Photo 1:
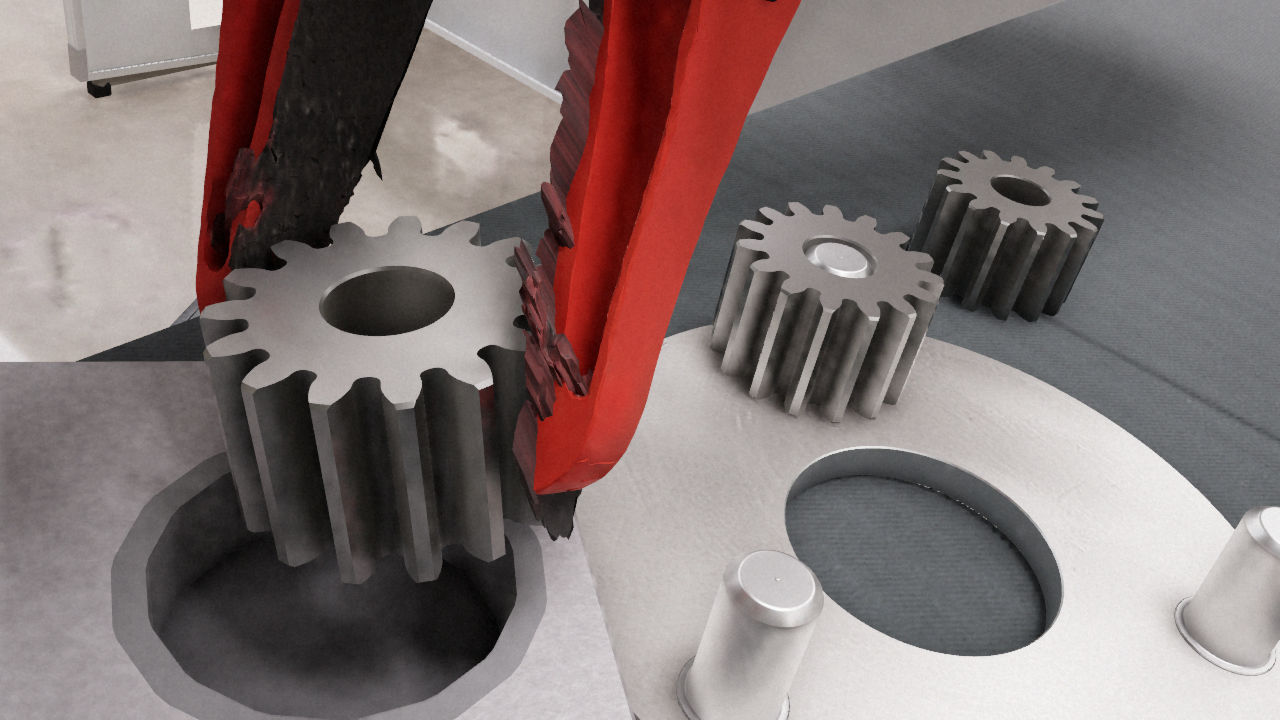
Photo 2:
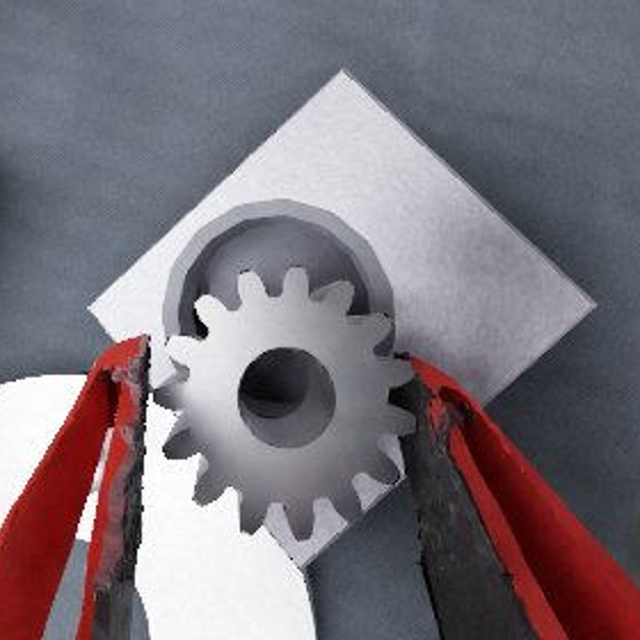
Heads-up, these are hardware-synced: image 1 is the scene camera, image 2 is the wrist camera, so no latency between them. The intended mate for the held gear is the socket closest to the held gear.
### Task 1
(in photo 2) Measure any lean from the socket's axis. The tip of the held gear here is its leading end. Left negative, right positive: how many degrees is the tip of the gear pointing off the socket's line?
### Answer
-10°

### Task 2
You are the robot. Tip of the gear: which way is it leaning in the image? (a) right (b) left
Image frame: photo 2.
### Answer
b

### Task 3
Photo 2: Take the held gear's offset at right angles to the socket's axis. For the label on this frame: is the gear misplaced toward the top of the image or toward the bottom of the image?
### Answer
Bottom

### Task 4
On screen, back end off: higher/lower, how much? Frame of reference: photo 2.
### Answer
Higher, 3°
